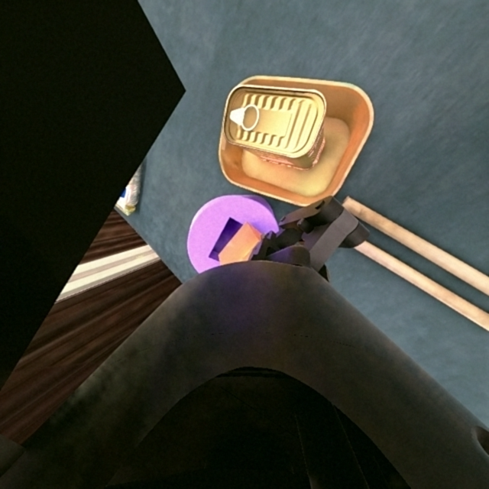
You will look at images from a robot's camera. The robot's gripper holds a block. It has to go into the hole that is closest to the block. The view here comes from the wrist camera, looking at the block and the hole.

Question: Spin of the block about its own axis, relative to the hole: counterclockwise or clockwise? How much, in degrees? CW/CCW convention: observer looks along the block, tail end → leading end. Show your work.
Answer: Across its leading end, its midline runs from (233, 264) to (261, 233)
Matched to the hole, that would run from (236, 265) to (258, 231)
So it's rolled about 9° clockwise
So: 9° clockwise
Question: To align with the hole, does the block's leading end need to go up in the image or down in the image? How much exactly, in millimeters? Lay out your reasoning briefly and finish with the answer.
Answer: Leading end at (247, 249), hole at (237, 246)
Gap along the axis ≈ 7.1 mm
Pushed straight in, it lands at (245, 246)
Its miss has a component of 1.5 px down in the image
Scale that way ≈ 0.71 px/mm
Offset = 1.5 / 0.71 = 2.1 mm
So: 2.1 mm up
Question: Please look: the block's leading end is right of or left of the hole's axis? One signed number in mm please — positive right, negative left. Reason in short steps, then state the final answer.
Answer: Leading end at (247, 249), hole at (237, 246)
Gap along the axis ≈ 7.1 mm
Pushed straight in, it lands at (245, 246)
Its miss has a component of 8.4 px right
Scale that way ≈ 0.76 px/mm
Offset = 8.4 / 0.76 = 11.1 mm
So: 11.1
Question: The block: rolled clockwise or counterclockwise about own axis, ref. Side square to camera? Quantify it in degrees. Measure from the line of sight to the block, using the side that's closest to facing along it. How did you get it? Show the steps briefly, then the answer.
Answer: Across its leading end, its midline runs from (233, 264) to (261, 233)
Square to the camera, that would run from (228, 259) to (265, 238)
So it's rolled about 22° counterclockwise
So: 22° counterclockwise
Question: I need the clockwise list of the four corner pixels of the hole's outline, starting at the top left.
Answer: (229, 216), (265, 236), (243, 271), (207, 257)
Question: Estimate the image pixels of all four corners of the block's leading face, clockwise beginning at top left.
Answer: (246, 221), (274, 243), (247, 272), (218, 254)
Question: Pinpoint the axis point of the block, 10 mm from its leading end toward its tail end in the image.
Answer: (249, 252)
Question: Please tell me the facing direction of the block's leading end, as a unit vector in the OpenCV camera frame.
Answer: [-0.25, -0.43, 0.87]
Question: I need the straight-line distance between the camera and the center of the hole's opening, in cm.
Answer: 19.5 cm
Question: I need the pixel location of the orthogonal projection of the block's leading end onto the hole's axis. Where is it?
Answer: (238, 248)
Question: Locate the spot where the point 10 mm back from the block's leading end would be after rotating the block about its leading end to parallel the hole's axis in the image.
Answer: (249, 252)
